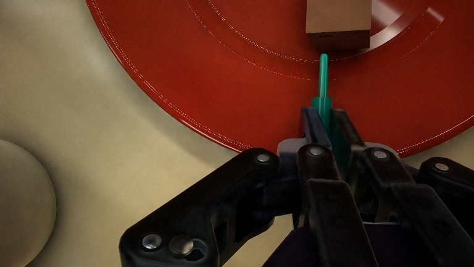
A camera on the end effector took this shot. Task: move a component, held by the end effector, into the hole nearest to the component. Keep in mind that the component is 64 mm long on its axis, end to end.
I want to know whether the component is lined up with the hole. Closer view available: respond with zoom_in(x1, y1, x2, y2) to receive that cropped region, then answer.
zoom_in(260, 0, 390, 130)
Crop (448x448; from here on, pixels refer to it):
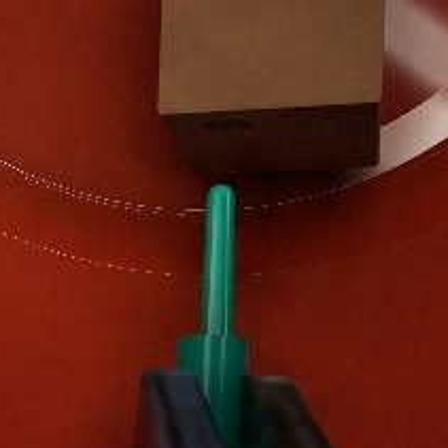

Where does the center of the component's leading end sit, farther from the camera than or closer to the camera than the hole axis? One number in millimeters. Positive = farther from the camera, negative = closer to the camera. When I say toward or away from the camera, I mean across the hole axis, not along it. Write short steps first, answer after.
Leading end at (221, 186), hole at (227, 124)
Gap along the axis ≈ 9.2 mm
Pushed straight in, it lands at (223, 120)
Its miss has a component of 4.6 px closer to the camera
Scale that way ≈ 2.0 px/mm
Offset = 4.6 / 2.0 = 2.3 mm
Final answer: -2.3

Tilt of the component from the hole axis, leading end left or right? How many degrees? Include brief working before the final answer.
Leading end at (221, 186)
30 mm back along its center line: (214, 400)
If it were straight, that would be at (212, 402)
The difference has a component of 2.4 px right
At about 7.46 px/mm, that's 2.4 / 7.46 = 0.3 mm
Its tail end leans asin(0.3 / 30) = 1° that way, so its leading end points left
Final answer: 1° left

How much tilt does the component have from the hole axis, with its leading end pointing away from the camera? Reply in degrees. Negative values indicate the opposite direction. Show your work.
If it were straight, the component would be seen about 77° from end-on
It's seen about 71° from end-on
Its tail end leans 77 - 71 = 6° closer to the camera, so its leading end points farther from the camera
Final answer: 6
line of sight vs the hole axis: 74°
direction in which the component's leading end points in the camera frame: [0.05, -0.99, 0.11]
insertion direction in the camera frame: [0.04, -1.00, 0.01]
